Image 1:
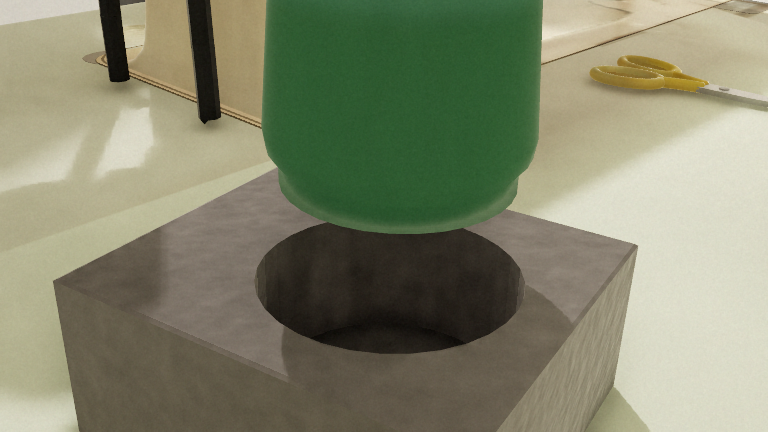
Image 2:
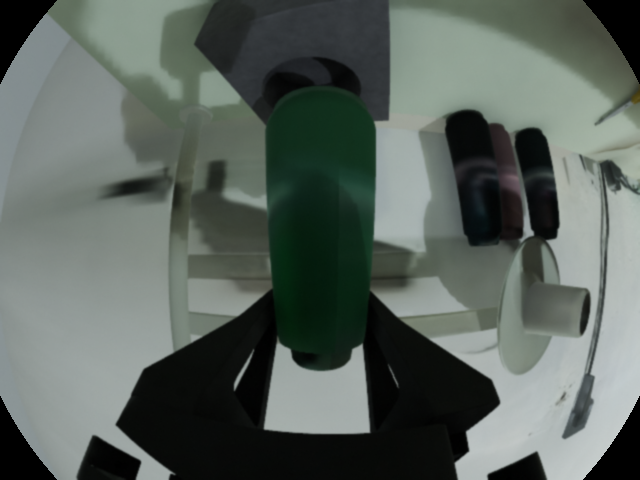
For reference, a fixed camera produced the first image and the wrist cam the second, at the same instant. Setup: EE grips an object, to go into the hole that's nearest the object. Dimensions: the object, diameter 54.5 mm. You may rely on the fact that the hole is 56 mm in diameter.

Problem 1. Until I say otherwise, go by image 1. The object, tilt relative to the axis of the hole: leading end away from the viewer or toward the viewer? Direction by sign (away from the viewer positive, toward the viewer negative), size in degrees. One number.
1
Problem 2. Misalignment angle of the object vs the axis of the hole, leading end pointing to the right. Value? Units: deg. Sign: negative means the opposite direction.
0
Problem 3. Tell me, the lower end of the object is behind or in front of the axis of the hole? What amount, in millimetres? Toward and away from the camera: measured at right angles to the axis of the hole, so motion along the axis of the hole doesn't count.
behind, 6.0 mm
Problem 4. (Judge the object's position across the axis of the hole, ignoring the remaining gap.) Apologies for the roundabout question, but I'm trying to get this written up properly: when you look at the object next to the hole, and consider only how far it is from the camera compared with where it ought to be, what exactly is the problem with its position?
It's too far from the camera
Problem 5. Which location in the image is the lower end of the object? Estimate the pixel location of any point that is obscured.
(398,178)
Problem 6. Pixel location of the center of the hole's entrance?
(389,274)
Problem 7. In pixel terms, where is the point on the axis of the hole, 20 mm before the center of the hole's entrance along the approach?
(392,187)
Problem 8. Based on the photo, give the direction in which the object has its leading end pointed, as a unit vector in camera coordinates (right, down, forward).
[-0.03, 0.89, 0.45]
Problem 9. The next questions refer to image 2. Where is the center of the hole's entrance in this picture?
(311,92)
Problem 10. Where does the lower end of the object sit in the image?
(320,115)
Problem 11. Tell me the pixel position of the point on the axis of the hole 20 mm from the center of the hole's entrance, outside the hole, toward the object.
(310,119)
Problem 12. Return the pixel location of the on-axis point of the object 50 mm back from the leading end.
(321,208)
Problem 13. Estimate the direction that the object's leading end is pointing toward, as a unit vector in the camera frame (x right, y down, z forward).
[0.00, -1.00, 0.09]
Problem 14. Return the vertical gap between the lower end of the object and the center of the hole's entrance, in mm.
19.5 mm
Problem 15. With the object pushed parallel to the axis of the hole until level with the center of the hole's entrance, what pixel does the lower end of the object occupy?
(320,88)
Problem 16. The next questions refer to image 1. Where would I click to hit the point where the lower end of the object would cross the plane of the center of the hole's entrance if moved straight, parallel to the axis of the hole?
(395,261)
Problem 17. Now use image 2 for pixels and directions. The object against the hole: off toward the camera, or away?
toward the camera
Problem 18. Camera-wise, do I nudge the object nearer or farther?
farther
